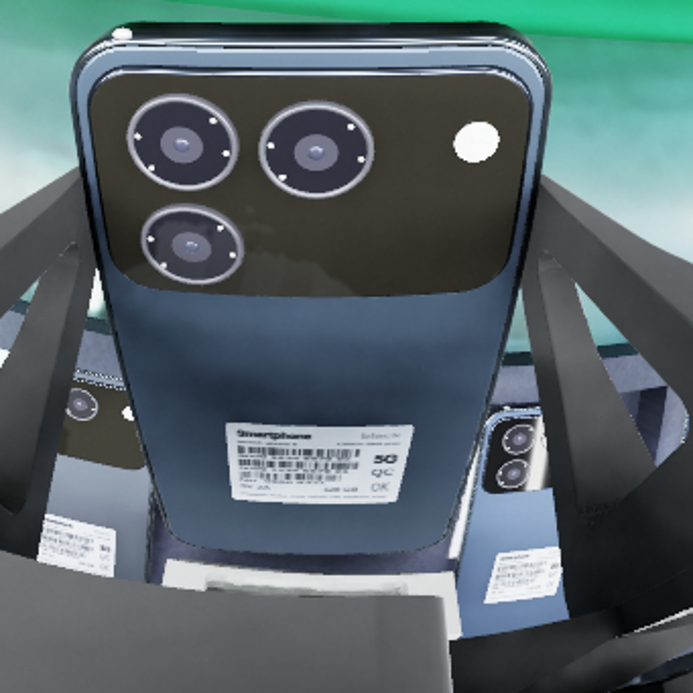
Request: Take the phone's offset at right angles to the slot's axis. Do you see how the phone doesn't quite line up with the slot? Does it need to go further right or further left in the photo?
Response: It needs to go further right.
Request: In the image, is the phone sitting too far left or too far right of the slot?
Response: Left
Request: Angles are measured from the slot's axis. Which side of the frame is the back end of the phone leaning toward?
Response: Left
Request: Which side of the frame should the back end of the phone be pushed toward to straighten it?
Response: Right
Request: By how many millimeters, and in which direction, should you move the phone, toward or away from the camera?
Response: 16.4 mm away from the camera
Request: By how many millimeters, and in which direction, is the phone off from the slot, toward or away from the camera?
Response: 16.4 mm toward the camera
